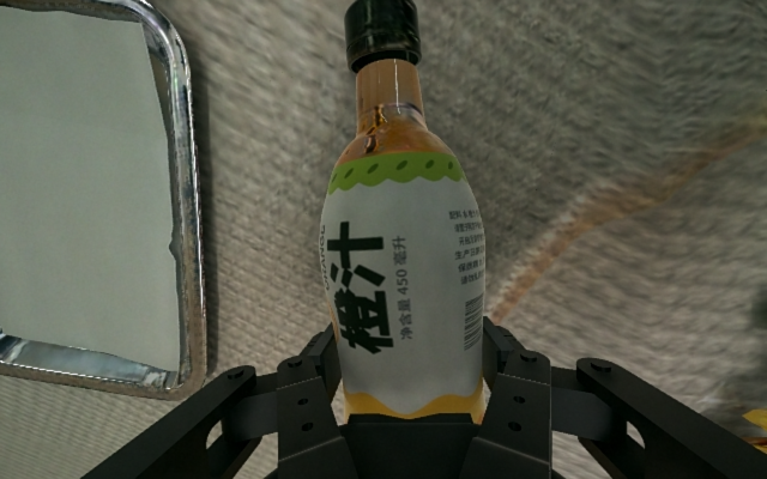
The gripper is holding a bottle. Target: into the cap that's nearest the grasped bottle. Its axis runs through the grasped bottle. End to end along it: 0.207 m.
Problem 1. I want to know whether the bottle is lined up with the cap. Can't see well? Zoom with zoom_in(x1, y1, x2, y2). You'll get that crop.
zoom_in(280, 0, 580, 300)
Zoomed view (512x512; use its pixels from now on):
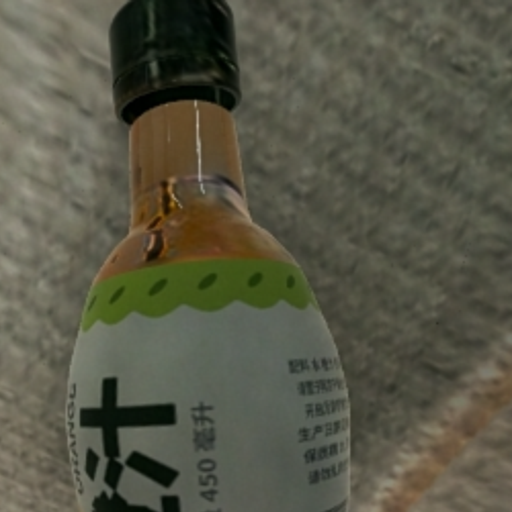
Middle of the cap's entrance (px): (178, 109)
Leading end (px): (182, 132)
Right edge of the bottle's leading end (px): (235, 126)
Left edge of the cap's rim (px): (121, 117)
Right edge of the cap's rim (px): (236, 102)
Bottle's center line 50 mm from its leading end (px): (198, 334)
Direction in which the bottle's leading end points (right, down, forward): [-0.09, -0.99, -0.06]
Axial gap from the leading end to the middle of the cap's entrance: 5.6 mm
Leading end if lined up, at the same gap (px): (180, 135)
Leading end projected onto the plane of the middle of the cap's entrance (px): (179, 107)

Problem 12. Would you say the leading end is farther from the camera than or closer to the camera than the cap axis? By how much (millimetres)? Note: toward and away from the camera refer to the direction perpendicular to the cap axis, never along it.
Closer, 1.8 mm

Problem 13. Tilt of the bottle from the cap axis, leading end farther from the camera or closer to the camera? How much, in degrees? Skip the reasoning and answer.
Farther, 12 deg

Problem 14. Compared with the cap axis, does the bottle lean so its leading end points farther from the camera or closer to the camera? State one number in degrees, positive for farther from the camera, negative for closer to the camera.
12
